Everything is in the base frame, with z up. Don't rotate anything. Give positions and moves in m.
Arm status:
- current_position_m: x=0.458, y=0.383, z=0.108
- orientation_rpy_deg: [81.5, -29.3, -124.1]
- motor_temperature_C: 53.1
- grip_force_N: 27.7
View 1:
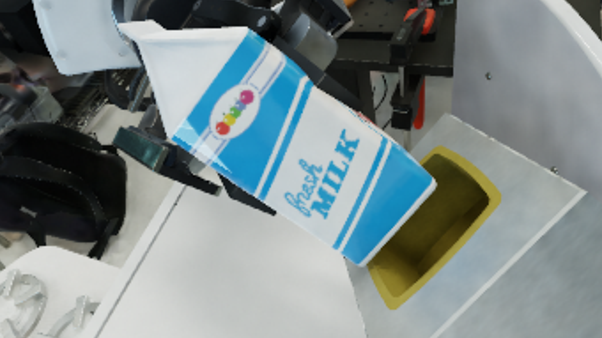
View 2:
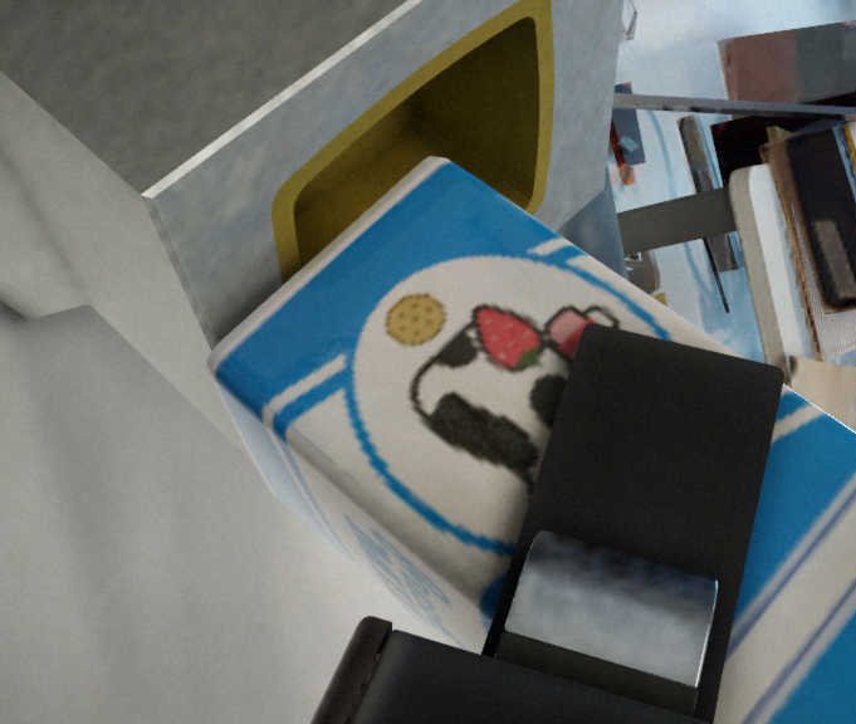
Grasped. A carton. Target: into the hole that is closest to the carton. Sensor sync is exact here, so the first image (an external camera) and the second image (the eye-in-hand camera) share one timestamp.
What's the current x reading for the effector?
0.458 m
